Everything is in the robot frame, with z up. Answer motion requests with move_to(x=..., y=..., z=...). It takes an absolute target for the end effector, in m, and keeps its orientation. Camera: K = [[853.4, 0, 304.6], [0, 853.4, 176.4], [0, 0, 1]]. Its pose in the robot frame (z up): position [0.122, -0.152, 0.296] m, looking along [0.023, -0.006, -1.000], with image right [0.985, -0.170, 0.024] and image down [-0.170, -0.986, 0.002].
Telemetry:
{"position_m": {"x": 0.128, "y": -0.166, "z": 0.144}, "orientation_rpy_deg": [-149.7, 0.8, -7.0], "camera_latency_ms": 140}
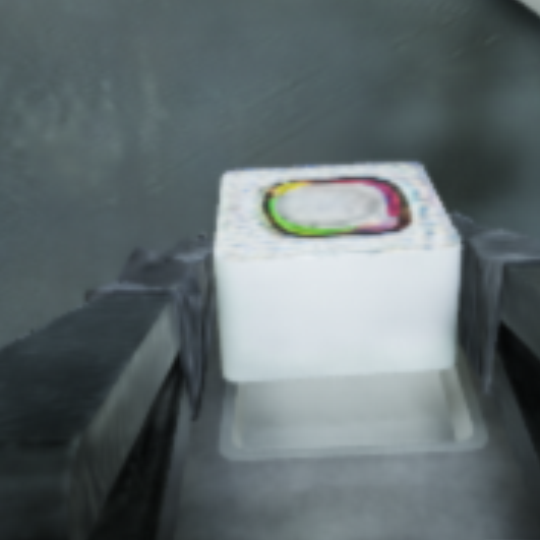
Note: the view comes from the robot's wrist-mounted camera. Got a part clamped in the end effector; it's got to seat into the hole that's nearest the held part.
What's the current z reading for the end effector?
0.144 m
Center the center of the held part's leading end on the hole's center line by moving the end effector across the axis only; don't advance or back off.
move_to(x=0.130, y=-0.167, z=0.146)
